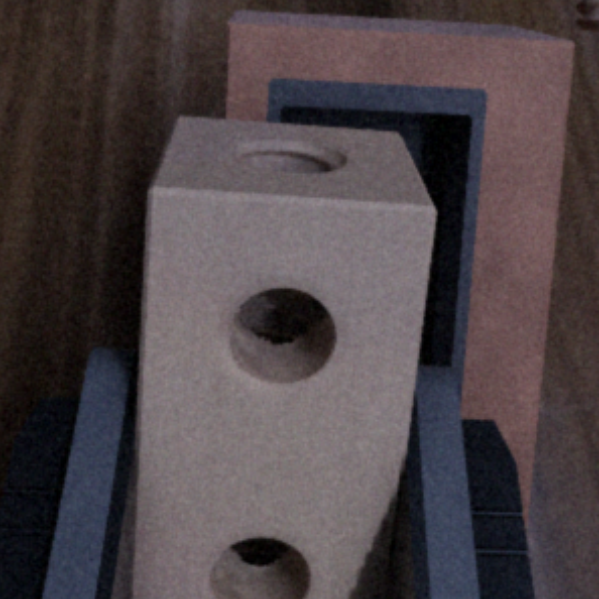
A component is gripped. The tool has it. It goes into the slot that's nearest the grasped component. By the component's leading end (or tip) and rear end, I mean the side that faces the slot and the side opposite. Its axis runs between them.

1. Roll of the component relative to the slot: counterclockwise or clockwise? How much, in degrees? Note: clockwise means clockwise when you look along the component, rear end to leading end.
Clockwise, 1.5°

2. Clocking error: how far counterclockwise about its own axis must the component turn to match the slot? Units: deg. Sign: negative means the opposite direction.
1.5

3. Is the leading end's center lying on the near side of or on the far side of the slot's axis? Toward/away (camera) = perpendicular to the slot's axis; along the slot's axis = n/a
Near side

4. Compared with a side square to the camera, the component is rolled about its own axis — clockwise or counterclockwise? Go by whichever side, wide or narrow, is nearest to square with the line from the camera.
Clockwise

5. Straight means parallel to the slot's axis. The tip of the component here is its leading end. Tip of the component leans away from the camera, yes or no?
No

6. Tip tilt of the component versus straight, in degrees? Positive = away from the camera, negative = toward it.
-5.4°

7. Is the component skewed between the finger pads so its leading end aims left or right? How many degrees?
Right, 0.1°

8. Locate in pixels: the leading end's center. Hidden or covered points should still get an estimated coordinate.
x=270, y=335

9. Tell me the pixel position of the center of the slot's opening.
x=364, y=298

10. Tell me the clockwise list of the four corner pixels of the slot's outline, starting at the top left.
x=280, y=105, x=472, y=115, x=442, y=477, x=261, y=472

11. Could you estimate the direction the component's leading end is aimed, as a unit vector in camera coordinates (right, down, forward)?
[-0.04, -0.25, 0.97]

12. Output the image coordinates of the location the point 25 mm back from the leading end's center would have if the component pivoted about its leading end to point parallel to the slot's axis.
x=270, y=419

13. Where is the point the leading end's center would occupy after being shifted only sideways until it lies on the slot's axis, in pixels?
x=380, y=356

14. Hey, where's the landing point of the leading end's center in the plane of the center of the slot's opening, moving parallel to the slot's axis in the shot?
x=271, y=280
